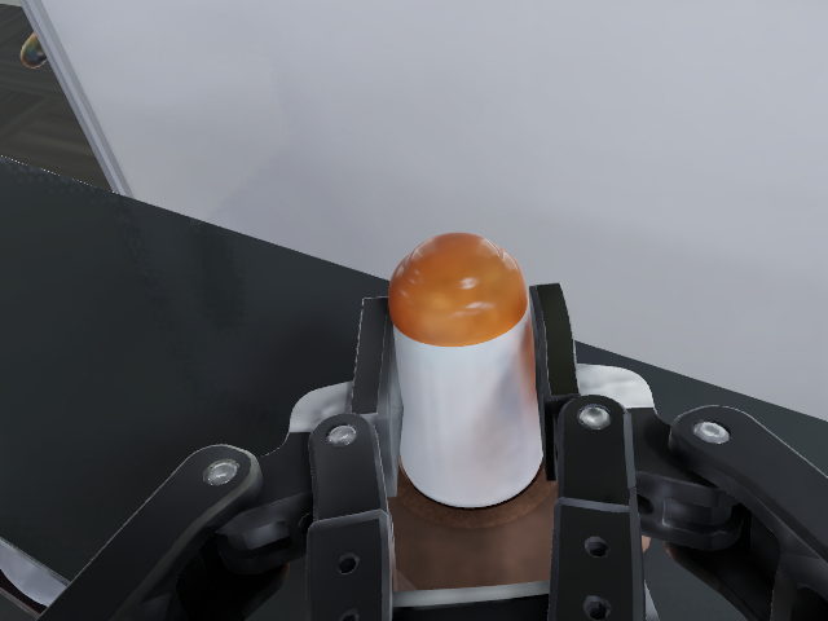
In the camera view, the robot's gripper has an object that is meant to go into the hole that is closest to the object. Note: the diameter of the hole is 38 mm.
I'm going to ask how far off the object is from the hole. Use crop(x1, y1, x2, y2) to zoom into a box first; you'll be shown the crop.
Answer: crop(220, 111, 730, 621)
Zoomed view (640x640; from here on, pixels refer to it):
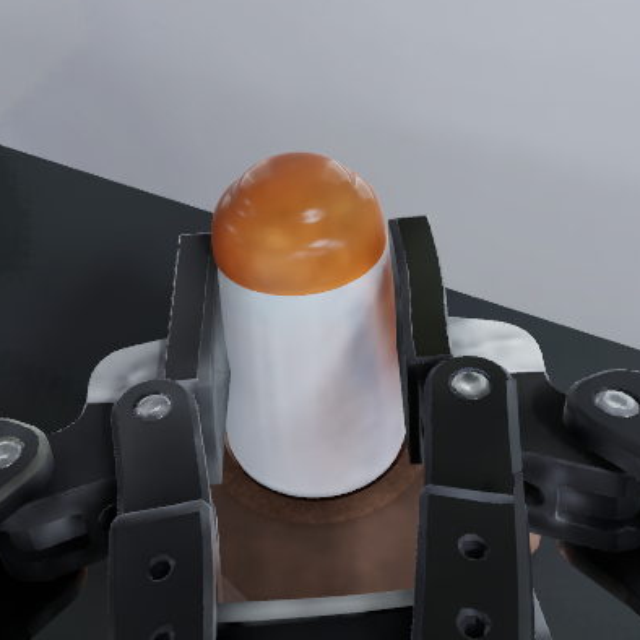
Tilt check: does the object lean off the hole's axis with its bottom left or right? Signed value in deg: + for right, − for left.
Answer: 0.4
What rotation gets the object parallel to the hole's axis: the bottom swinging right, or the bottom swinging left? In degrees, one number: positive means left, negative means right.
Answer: 0.4
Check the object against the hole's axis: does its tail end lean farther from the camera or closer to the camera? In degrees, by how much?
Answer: Farther, 9.6°
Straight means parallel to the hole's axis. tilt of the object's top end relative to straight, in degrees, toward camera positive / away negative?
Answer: -9.6°
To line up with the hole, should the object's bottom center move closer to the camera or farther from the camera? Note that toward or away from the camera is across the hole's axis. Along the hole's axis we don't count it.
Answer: Farther
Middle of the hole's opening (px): (315, 416)
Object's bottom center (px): (317, 436)
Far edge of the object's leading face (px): (312, 379)
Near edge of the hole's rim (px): (322, 501)
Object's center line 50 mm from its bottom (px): (297, 224)
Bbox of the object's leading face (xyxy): [235, 378, 400, 502]
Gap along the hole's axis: 4.1 mm
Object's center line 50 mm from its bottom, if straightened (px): (302, 258)
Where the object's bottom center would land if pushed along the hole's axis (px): (318, 448)
